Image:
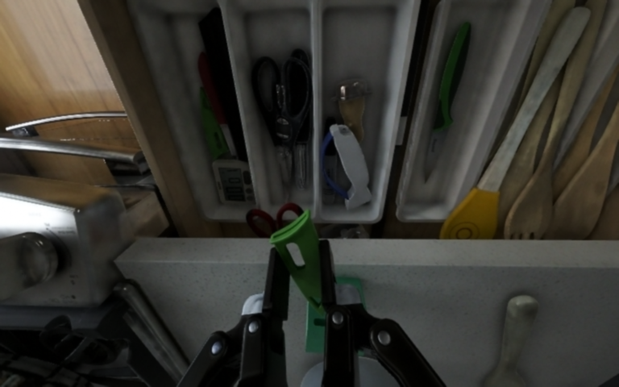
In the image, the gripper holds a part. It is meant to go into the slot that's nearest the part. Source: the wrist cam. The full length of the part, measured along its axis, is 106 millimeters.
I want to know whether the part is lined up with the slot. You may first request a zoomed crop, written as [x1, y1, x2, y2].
[260, 270, 360, 370]
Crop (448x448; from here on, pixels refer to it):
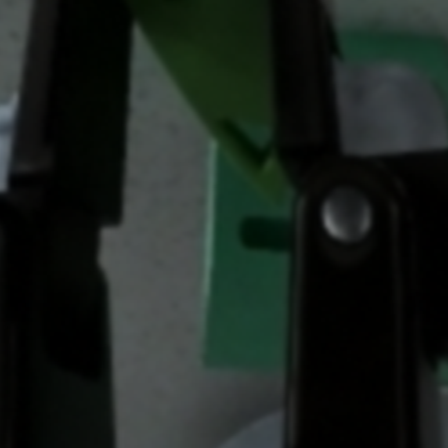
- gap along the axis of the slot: 18.3 mm
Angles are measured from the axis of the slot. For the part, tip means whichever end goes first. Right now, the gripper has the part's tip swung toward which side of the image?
Right
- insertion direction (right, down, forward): [-0.05, 0.87, 0.49]
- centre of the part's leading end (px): [277, 196]
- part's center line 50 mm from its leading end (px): [228, 30]
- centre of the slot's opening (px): [279, 234]
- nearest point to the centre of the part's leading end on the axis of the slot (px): [287, 179]
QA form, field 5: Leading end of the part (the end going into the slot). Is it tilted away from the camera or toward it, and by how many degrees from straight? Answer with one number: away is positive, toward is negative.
6.1°
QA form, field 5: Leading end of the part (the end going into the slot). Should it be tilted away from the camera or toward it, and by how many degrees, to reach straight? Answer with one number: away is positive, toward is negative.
-6.1°
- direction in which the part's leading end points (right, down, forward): [0.19, 0.83, 0.53]
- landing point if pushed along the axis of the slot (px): [269, 251]
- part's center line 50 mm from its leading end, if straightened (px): [304, 11]
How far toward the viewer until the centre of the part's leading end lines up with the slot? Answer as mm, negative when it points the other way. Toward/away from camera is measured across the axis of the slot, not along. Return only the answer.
-3.6
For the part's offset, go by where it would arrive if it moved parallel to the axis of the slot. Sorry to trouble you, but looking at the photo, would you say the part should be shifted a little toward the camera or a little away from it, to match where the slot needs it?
away
